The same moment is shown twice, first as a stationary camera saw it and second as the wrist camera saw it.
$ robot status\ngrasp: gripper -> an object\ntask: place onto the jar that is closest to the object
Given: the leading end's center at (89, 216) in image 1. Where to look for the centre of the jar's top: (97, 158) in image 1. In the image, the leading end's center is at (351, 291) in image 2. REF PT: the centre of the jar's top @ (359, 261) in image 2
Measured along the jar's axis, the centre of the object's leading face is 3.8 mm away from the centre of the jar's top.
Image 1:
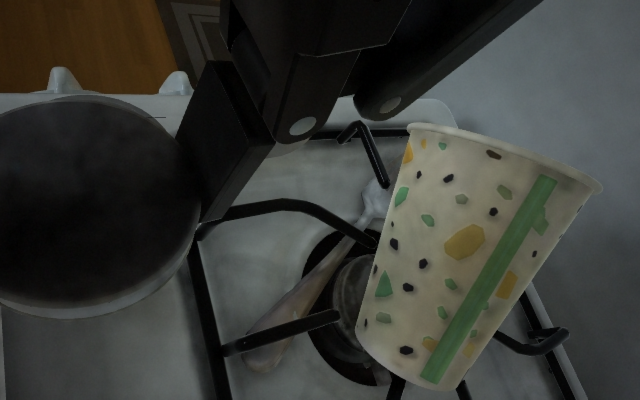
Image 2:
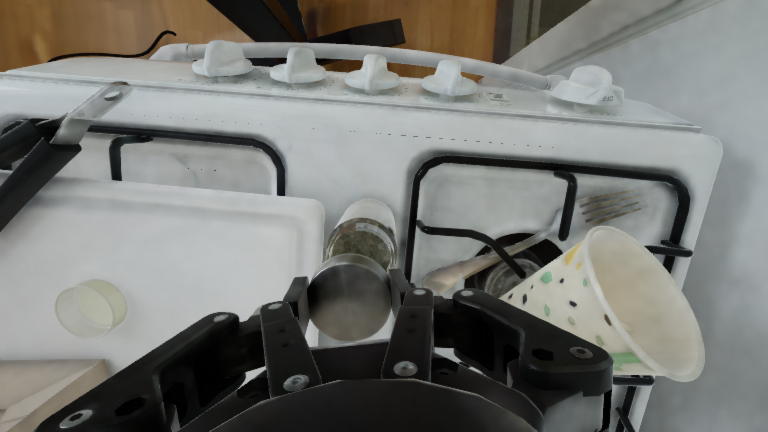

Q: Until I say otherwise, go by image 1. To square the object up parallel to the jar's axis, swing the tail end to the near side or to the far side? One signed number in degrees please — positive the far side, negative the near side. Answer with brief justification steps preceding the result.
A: Leading end at (89, 216)
10 mm back along its center line: (86, 199)
If it were straight, that would be at (86, 199)
The difference has a component of 0.4 px to the far side
At about 4.51 px/mm, that's 0.4 / 4.51 = 0.1 mm
Its tail end leans asin(0.1 / 10) = 1° that way, so its leading end points to the near side
Final answer: -1
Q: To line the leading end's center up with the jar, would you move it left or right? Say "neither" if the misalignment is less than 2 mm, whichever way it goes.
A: Right
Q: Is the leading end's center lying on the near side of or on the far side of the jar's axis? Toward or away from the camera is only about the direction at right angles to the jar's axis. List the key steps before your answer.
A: Image 1: leading end at (89, 216), jar at (97, 158)
Image 2: leading end at (351, 291), jar at (359, 261)
Let g be the gap along the axis, d the offset away from image 1's camera, and s the offset to the right in image 1
s ≈ -3.0 mm
In image 1 it looks -13.1 mm out along the axis: 0.48 g + 0.88 d + 0.03 s = -13.1
In image 2 it looks 17.4 mm out along the axis: 0.36 g - 0.93 d - 0.12 s = 17.4
Solving: g = 3.8 mm, d = -16.9 mm
Final answer: Near side
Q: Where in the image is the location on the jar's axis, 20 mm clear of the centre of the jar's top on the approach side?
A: (92, 111)
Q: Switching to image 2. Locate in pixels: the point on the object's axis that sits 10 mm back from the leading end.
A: (349, 300)
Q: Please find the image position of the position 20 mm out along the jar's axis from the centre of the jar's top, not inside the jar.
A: (356, 275)
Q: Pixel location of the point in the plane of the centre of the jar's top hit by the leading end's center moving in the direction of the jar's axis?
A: (352, 288)
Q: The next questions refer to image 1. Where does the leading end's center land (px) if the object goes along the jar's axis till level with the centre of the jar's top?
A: (90, 222)
